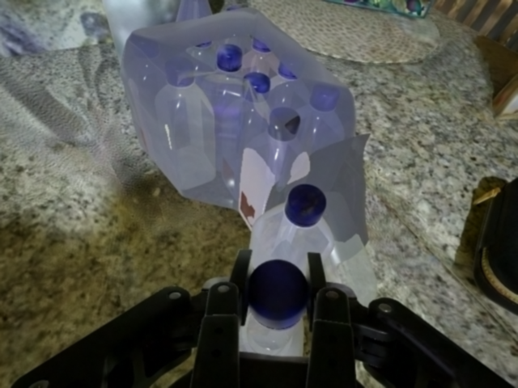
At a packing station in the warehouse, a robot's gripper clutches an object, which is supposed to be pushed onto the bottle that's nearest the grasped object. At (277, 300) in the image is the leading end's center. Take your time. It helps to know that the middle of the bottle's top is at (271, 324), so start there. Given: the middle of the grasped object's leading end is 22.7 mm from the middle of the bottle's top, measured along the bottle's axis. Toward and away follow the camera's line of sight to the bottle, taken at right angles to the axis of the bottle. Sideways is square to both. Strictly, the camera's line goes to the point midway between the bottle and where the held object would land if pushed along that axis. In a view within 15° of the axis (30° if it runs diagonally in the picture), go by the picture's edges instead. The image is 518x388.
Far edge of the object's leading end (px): (289, 275)
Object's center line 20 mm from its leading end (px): (277, 285)
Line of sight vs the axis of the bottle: 15.9°
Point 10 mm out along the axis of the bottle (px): (273, 320)
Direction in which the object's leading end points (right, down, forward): [0.06, 0.62, 0.78]
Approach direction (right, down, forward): [-0.10, 0.60, 0.79]
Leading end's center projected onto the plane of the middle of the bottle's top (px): (271, 312)

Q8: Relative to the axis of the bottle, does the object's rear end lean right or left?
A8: Left

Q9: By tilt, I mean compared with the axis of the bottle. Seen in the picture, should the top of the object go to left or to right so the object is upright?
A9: right

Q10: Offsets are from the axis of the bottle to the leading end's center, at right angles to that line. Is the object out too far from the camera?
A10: Yes

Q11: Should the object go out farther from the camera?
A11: No
